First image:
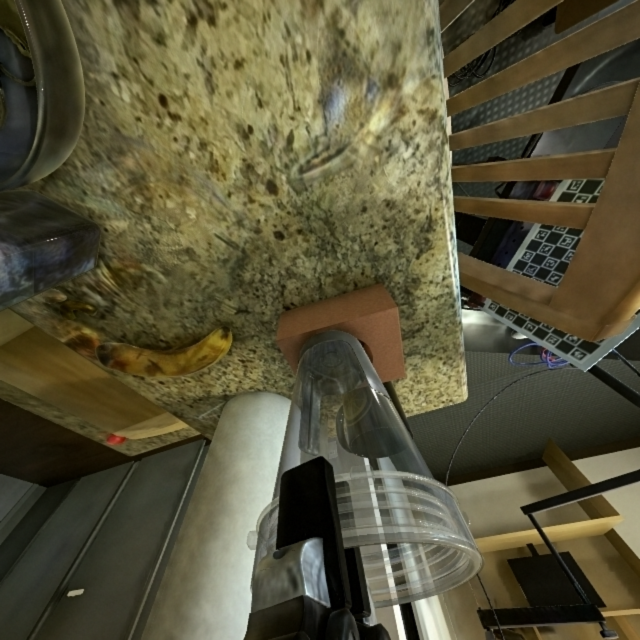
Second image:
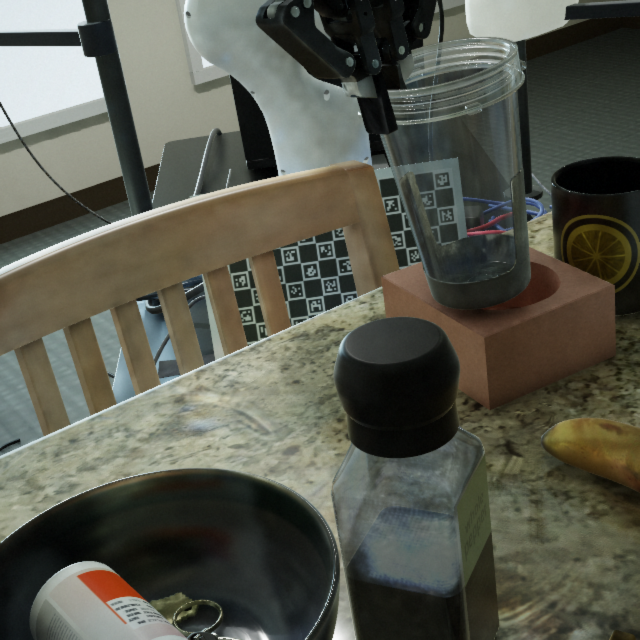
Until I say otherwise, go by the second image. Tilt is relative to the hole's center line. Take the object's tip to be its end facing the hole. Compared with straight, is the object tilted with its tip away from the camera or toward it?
It's tilted with its tip away from the camera.
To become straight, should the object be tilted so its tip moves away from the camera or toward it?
It should be tilted so its tip moves toward the camera.
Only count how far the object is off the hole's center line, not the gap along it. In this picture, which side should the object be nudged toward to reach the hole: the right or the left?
It should be nudged toward the right.
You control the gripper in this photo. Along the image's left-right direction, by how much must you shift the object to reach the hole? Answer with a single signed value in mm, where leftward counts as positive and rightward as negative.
-14.1 mm
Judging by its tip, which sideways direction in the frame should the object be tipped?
Left
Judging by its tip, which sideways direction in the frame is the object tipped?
Right
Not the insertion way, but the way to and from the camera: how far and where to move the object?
14.5 mm farther from the camera
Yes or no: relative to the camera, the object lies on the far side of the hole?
No
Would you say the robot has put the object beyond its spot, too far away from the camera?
No
